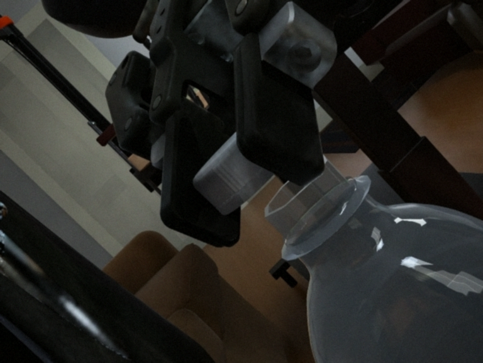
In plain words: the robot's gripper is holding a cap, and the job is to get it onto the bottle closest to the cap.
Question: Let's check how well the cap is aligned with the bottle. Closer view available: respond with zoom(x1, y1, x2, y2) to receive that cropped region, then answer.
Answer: zoom(170, 100, 350, 280)
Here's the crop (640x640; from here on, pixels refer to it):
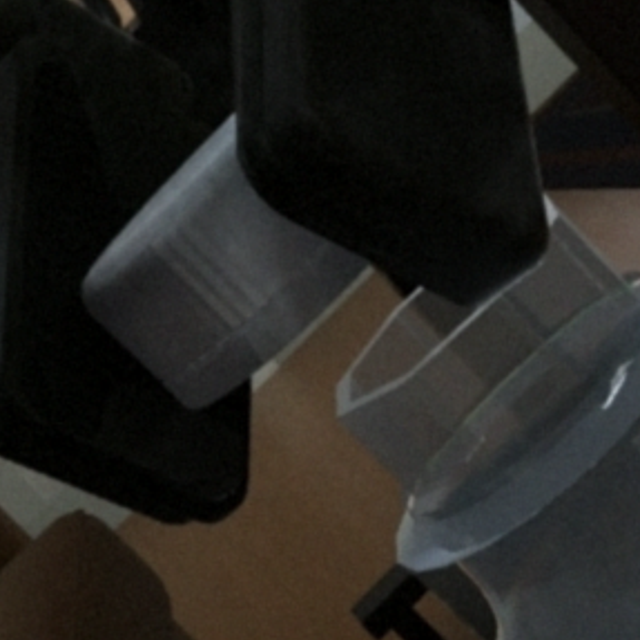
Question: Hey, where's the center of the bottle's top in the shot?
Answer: (442, 303)
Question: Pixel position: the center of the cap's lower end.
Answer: (323, 270)
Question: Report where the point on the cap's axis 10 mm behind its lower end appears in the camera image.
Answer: (227, 174)
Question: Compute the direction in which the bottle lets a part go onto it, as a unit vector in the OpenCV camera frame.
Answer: [0.69, 0.71, 0.13]
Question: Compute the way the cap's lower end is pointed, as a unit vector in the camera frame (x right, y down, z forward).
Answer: [0.71, 0.69, 0.12]
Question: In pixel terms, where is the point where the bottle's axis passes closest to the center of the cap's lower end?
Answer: (369, 226)
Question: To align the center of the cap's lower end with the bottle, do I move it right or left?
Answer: Right
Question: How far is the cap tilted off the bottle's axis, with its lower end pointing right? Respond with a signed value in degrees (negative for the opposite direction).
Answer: 1
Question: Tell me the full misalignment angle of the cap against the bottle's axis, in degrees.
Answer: 1°
